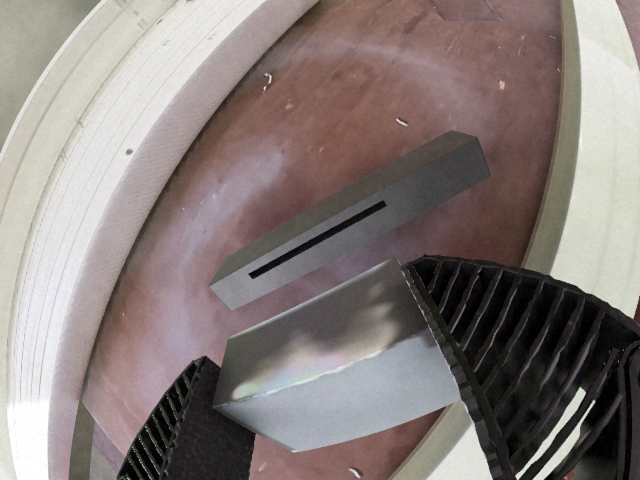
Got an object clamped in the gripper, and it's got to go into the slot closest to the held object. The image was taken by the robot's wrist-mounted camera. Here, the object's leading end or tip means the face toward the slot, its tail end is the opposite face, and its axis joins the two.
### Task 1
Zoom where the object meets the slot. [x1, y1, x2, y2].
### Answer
[150, 140, 430, 420]
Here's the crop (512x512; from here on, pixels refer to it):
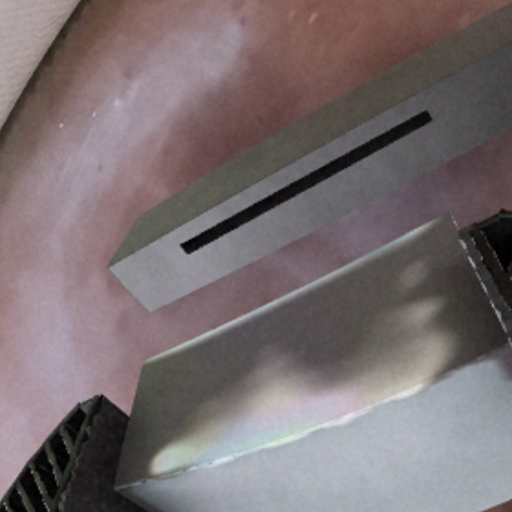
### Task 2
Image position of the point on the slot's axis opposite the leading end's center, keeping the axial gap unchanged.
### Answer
[285, 275]
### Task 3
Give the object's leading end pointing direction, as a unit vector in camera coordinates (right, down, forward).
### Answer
[-0.02, -0.46, 0.89]
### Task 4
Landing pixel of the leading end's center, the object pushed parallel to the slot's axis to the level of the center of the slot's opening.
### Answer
[293, 211]
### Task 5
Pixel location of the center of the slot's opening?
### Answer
[296, 188]
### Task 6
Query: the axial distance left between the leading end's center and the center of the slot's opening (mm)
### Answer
28
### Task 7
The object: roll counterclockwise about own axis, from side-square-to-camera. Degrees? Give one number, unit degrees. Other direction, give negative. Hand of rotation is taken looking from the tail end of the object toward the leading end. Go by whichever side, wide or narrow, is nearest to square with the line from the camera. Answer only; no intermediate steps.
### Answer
36
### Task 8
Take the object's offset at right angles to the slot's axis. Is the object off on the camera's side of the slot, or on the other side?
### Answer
the other side
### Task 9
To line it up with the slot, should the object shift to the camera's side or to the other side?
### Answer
the camera's side
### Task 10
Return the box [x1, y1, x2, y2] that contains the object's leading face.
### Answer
[143, 210, 454, 366]
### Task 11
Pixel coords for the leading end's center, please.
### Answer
[281, 301]
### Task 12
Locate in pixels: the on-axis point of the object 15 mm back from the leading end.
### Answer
[278, 375]
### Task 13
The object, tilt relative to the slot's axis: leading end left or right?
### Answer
Left
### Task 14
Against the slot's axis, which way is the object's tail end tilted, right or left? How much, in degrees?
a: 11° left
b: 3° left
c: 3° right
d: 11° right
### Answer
c
